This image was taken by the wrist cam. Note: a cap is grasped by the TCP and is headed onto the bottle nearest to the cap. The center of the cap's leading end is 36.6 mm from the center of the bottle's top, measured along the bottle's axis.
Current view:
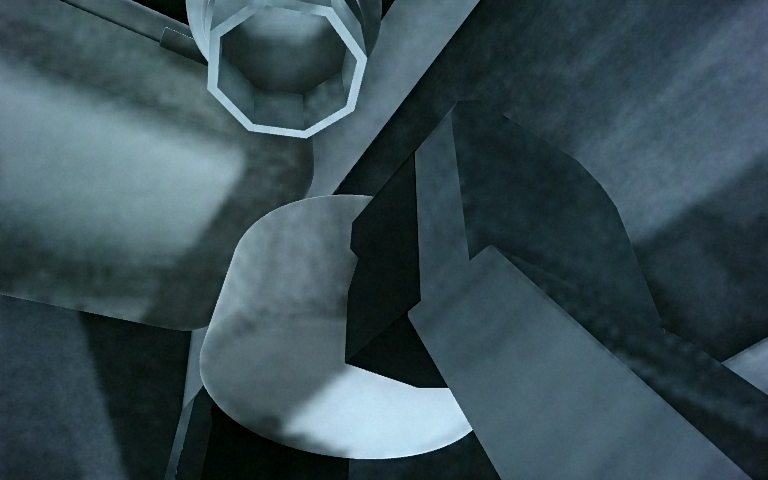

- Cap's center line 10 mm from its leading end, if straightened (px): [368, 363]
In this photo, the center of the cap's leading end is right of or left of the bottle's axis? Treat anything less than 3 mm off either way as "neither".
Right
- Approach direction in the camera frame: [-0.12, -0.73, 0.67]
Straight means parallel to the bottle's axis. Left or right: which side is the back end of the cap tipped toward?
Left
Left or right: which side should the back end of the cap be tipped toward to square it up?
Right
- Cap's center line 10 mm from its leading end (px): [349, 362]
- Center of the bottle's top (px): [286, 73]
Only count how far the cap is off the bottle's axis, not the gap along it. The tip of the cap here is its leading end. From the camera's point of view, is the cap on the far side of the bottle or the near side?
The far side
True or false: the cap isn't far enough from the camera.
False
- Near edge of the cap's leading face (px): [359, 192]
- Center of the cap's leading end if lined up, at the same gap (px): [289, 256]
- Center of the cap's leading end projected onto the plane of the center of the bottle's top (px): [338, 107]
